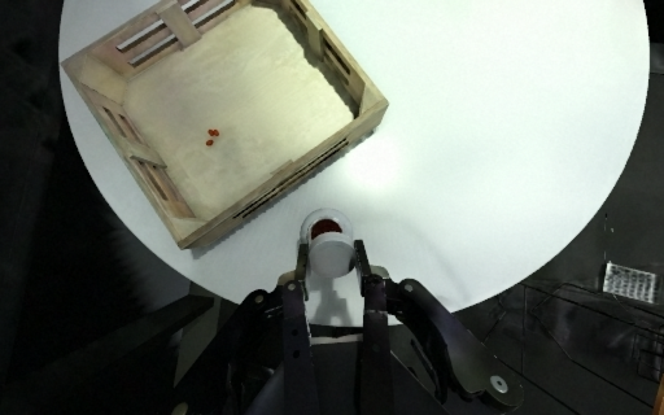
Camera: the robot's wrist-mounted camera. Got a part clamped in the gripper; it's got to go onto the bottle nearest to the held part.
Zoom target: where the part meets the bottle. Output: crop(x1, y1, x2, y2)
crop(260, 160, 390, 290)
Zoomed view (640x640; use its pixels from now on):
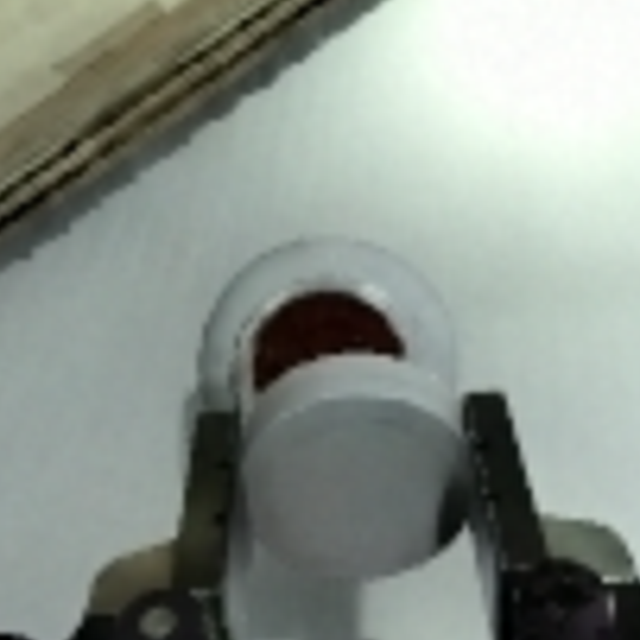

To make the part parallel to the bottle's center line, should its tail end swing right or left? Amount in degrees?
2° left

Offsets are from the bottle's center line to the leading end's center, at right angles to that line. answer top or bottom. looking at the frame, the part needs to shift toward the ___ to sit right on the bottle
top

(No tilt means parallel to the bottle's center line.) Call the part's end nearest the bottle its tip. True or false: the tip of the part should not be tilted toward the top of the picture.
True

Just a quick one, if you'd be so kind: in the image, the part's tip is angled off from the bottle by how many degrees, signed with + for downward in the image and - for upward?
-32°
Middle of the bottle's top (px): (325, 372)
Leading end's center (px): (356, 449)
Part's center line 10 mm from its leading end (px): (358, 488)
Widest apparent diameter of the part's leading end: 230 px
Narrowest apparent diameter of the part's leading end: 183 px
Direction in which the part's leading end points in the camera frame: [-0.03, -0.45, 0.89]
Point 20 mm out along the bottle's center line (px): (321, 379)

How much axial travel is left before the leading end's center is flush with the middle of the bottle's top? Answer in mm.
Unclear from nearly end-on: probably 2 to 22 mm. A side view would help.
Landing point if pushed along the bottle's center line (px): (356, 440)
